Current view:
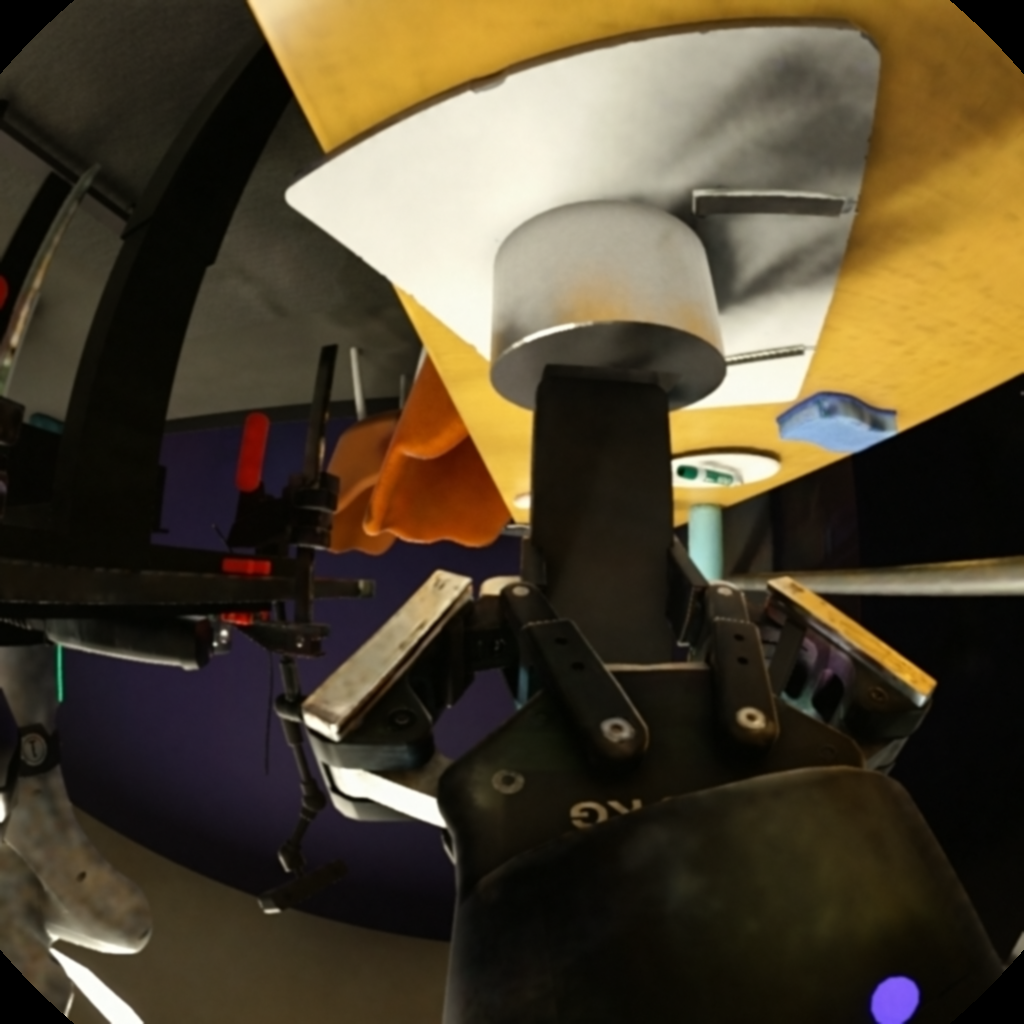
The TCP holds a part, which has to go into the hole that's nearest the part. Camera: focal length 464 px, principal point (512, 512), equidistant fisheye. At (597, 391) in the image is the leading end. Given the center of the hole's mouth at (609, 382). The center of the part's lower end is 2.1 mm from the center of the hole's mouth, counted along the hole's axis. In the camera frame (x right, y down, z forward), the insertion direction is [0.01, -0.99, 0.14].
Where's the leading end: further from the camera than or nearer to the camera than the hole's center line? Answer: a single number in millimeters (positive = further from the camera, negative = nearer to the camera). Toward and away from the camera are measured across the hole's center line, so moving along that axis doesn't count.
3.9
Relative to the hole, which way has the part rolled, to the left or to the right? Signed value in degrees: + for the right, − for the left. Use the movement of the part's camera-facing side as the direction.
-1
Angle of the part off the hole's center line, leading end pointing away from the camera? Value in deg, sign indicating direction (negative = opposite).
2
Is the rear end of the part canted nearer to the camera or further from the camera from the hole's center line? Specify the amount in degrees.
2° nearer
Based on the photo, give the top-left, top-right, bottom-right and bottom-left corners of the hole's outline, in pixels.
(544, 363), (685, 373), (661, 400), (537, 393)
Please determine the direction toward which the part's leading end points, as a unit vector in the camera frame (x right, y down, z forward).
[0.04, -0.98, 0.17]
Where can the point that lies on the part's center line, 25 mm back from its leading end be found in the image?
(598, 450)
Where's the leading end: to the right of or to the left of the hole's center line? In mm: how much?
4.7 mm left
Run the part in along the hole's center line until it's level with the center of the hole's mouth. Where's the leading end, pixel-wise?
(597, 387)
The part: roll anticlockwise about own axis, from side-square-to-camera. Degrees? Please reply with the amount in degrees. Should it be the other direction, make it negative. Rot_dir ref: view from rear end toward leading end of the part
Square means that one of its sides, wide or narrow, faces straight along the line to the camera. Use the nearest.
-11
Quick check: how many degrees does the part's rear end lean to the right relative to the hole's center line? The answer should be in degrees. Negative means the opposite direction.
-1
